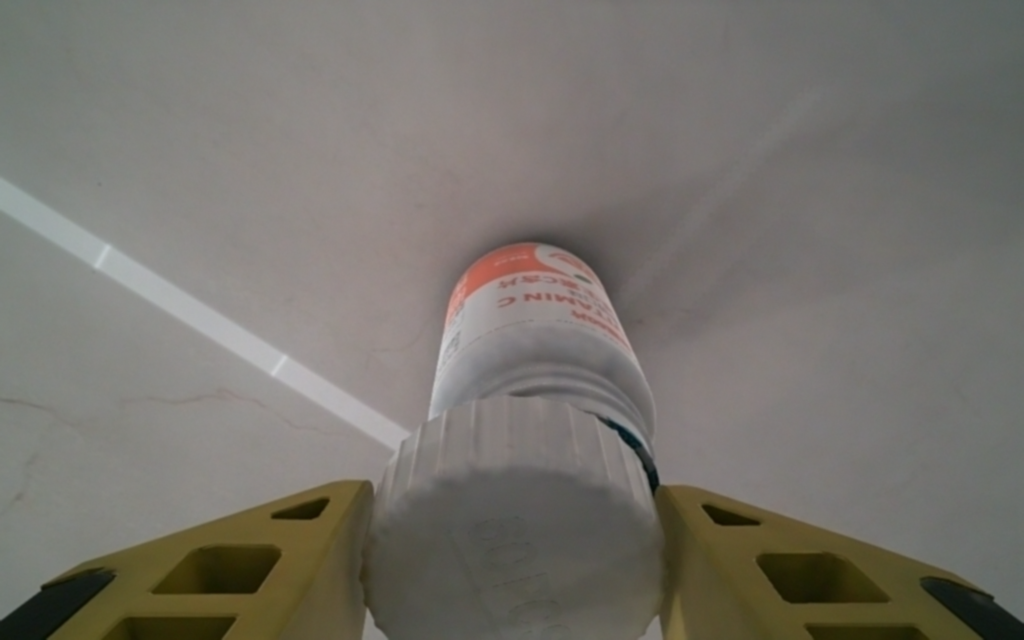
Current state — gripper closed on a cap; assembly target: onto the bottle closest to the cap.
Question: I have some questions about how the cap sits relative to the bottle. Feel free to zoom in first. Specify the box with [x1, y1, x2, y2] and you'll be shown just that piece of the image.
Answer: [260, 180, 720, 640]
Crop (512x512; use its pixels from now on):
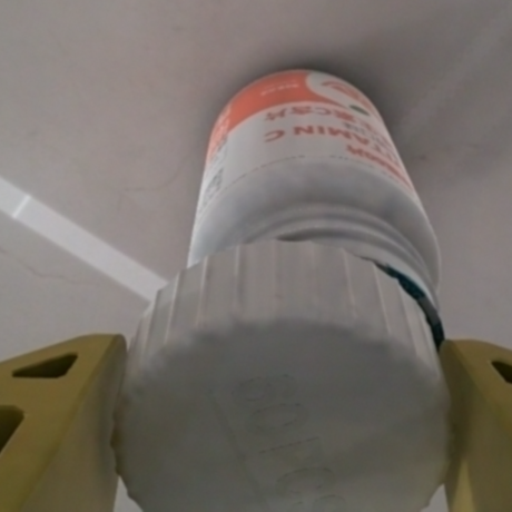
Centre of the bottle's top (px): [324, 360]
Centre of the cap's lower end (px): [281, 367]
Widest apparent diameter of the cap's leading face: 302 px
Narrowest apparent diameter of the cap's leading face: 237 px
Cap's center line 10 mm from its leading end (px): [283, 422]
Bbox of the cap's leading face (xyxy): [130, 238, 432, 476]
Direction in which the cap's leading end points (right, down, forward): [-0.02, -0.42, 0.91]
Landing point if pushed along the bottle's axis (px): [281, 352]
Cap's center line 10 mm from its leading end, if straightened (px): [283, 421]
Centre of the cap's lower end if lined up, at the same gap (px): [326, 376]

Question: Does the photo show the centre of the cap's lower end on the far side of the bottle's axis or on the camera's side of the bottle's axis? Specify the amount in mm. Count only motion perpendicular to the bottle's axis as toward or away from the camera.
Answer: 2 mm to the camera's side

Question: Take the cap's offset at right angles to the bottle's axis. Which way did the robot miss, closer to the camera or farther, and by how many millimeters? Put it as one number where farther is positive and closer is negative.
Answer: -2 mm

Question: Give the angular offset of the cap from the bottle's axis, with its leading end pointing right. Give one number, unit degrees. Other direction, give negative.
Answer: 1
